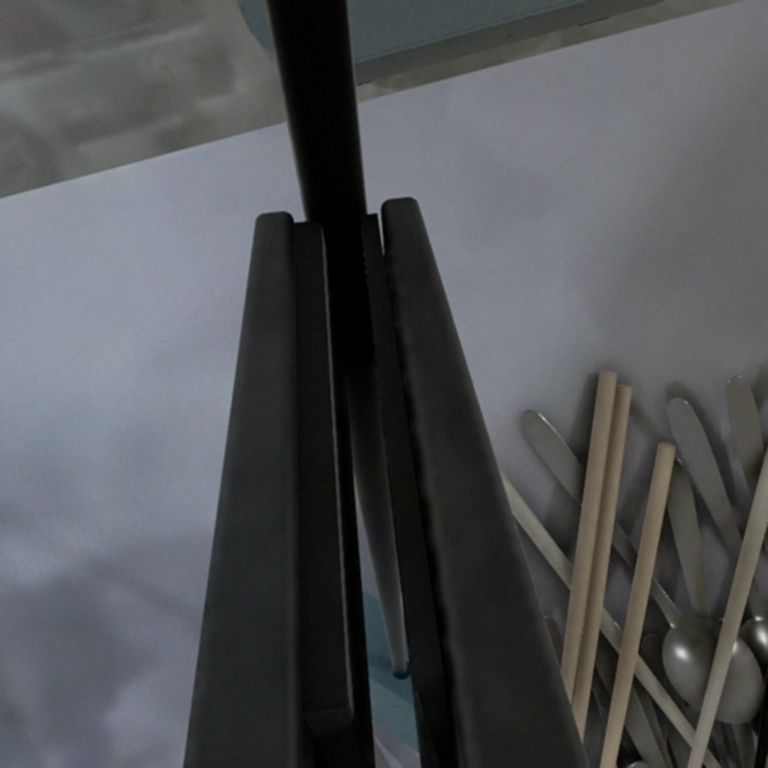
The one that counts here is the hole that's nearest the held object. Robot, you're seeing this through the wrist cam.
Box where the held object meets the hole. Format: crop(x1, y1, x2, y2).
crop(360, 610, 460, 710)
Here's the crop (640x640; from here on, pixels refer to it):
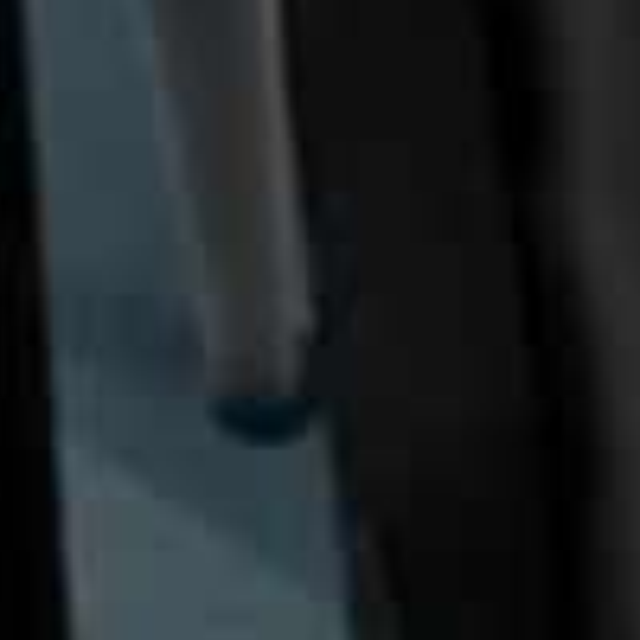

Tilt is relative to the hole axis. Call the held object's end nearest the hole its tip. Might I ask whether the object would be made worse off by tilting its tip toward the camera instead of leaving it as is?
No

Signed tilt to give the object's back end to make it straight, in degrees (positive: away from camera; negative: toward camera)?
+13°

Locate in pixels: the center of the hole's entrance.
[266, 383]

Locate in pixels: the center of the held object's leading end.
[256, 371]

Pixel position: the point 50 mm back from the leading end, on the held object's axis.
[219, 107]

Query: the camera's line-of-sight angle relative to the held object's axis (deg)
13°

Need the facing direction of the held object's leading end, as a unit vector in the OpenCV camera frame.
[0.05, 0.57, 0.82]

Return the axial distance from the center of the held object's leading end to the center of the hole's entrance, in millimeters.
2 mm

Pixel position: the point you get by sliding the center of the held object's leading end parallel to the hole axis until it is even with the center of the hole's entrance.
[258, 385]
